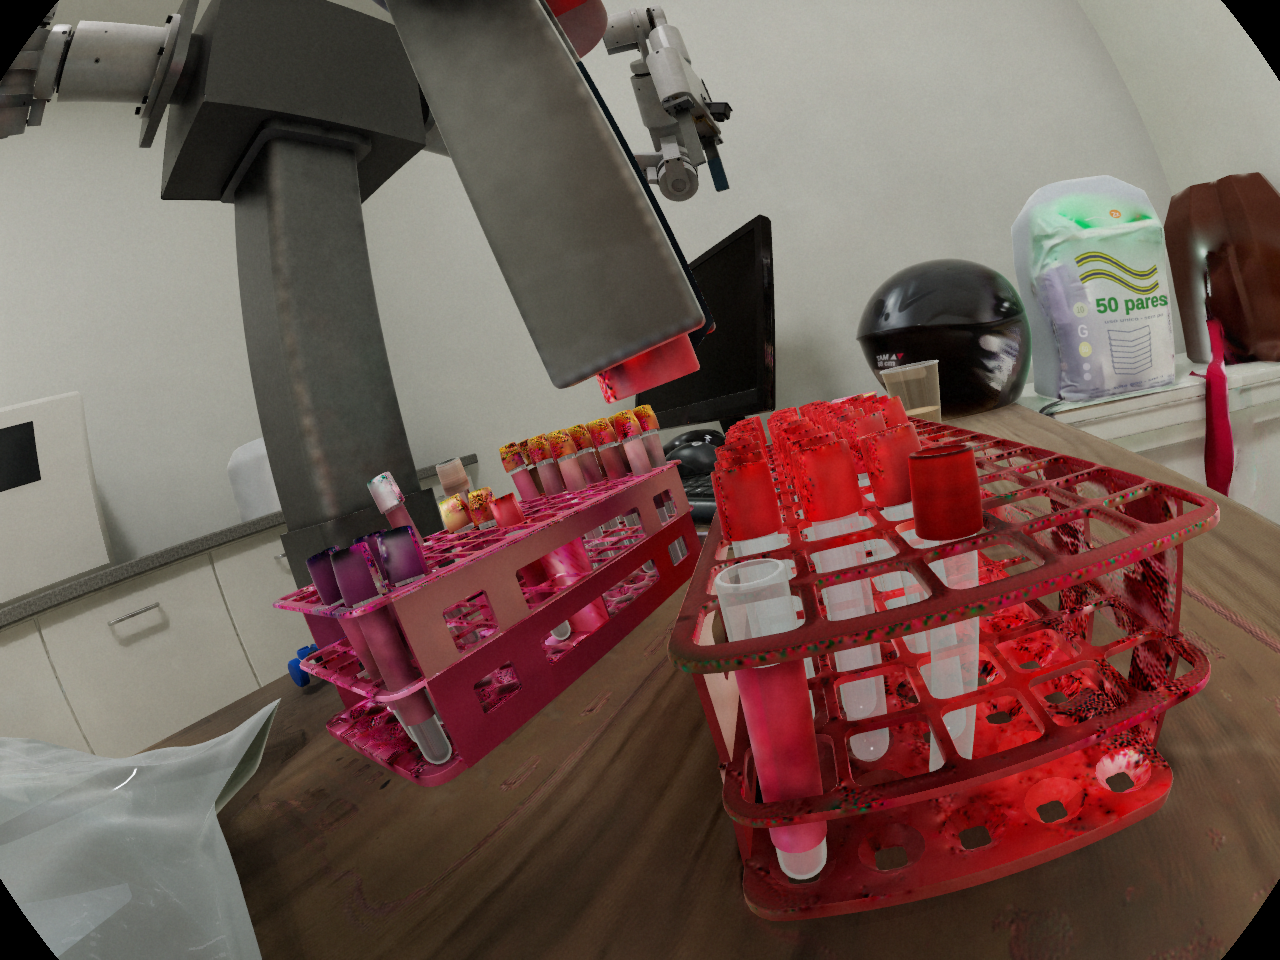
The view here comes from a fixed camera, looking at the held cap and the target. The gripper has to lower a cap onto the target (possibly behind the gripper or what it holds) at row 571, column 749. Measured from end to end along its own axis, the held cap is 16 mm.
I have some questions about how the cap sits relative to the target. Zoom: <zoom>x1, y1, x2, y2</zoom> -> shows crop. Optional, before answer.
<zoom>520, 280, 950, 710</zoom>
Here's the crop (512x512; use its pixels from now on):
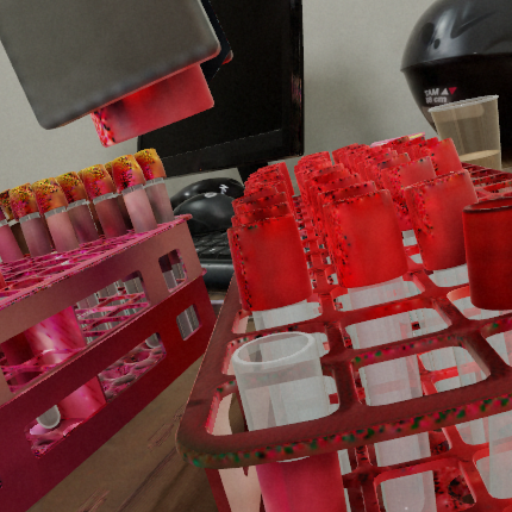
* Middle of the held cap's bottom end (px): x=159, y=126
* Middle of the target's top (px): x=273, y=347
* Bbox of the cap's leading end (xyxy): [103, 105, 215, 148]
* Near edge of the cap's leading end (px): x=157, y=129
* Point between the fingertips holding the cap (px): x=152, y=81
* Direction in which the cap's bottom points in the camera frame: [0.36, 0.92, 0.18]
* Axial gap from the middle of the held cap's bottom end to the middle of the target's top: 30.9 mm
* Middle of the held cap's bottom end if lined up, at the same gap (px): x=215, y=112
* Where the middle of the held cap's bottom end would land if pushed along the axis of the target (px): x=220, y=365
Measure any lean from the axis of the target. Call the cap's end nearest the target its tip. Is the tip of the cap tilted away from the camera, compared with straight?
Yes
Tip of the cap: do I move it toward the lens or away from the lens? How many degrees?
Toward the lens, 4°
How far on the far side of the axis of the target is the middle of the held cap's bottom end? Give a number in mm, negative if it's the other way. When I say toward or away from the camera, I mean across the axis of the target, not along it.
-1.9
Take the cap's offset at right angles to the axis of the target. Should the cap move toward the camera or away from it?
away
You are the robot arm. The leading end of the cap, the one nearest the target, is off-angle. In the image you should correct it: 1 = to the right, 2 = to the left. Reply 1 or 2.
2
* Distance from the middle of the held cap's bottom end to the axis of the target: 7.4 mm
